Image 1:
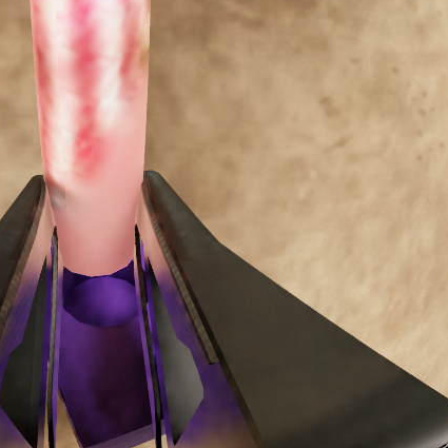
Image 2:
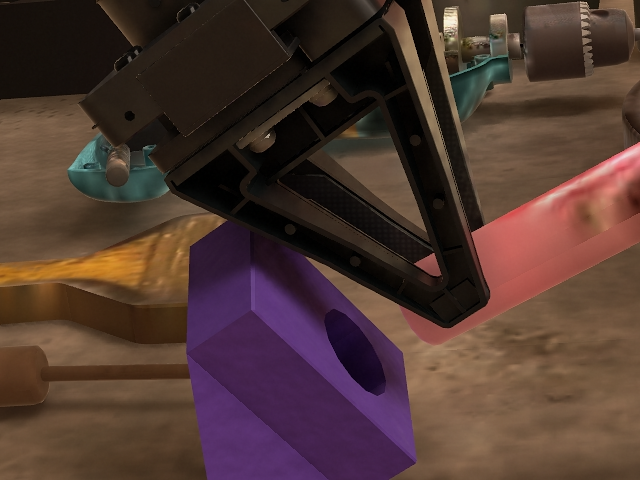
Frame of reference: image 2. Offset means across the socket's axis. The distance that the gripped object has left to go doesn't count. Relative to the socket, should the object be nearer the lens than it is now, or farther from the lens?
Nearer

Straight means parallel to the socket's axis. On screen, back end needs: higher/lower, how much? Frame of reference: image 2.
Higher, 5°

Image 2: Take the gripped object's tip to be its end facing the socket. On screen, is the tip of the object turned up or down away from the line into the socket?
up

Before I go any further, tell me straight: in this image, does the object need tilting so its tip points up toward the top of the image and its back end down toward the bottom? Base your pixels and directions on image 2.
No

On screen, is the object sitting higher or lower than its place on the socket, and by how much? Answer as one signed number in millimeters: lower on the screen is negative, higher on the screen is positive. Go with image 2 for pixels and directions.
+1 mm

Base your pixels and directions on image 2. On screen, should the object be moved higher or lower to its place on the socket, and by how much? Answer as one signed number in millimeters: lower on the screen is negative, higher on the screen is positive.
-1 mm
